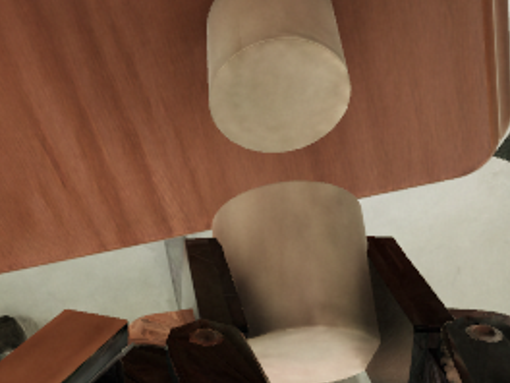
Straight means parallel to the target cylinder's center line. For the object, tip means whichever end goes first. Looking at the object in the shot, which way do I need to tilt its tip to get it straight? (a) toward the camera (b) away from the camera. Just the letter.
b
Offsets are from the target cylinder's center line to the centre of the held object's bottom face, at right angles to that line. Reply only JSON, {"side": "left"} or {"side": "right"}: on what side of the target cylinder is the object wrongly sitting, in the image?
{"side": "left"}
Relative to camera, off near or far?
Far
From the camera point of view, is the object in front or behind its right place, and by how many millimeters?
Behind, 12.1 mm
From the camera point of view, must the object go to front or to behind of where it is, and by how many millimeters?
To front, 12.1 mm
